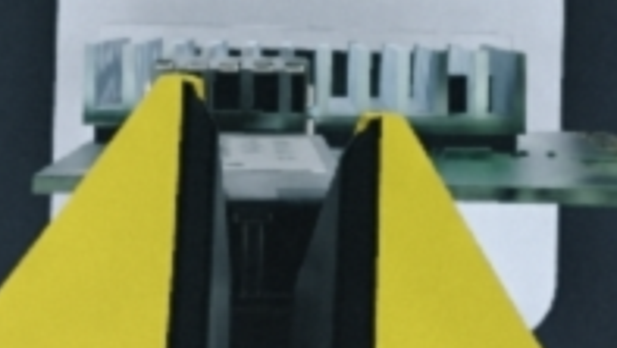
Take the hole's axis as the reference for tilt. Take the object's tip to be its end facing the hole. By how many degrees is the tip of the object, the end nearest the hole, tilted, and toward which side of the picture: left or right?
2.0° to the left

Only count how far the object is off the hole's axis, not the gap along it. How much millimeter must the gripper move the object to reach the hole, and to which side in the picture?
2 mm to the left

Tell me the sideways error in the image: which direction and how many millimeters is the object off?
Right, 2 mm

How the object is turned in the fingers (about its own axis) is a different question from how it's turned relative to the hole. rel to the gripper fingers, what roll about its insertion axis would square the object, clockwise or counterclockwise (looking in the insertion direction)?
clockwise

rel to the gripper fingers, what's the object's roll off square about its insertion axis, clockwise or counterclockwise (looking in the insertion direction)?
counterclockwise

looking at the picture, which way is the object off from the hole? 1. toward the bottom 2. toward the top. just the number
1

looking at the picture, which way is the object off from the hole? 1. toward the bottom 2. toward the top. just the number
1
